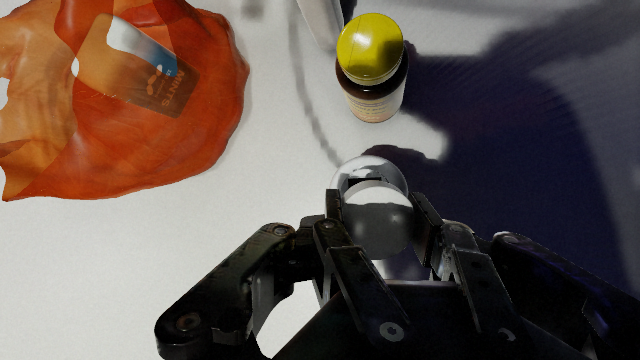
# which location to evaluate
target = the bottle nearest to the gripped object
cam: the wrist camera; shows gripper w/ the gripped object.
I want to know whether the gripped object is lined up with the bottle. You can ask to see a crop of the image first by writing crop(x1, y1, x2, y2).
crop(300, 110, 450, 260)
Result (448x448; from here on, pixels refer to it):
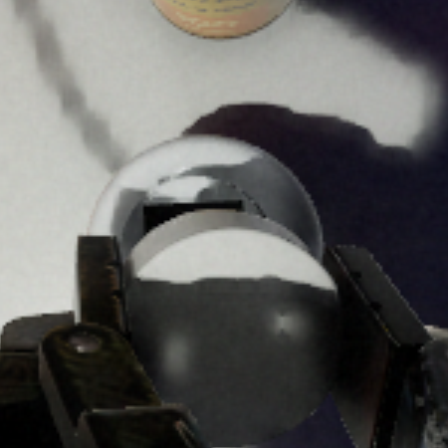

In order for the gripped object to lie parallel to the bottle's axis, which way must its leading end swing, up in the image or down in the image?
Down

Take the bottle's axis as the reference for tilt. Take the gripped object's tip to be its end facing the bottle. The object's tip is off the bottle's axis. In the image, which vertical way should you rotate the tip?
Down

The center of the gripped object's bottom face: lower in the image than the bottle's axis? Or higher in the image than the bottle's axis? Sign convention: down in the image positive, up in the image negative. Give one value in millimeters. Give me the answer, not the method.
10

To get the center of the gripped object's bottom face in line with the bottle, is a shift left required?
Yes

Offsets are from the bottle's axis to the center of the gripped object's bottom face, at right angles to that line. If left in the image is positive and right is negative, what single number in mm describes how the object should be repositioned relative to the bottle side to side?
+5 mm
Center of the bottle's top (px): (194, 252)
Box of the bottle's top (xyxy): [119, 176, 272, 327]
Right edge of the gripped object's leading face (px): (313, 299)
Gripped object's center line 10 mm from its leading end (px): (222, 327)
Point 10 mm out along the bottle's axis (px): (191, 252)
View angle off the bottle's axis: 3.5°

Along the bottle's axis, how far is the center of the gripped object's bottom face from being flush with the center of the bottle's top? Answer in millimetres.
Unclear from nearly end-on: probably 20 to 41 mm. A look from the side would settle it.
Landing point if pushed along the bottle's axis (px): (218, 297)
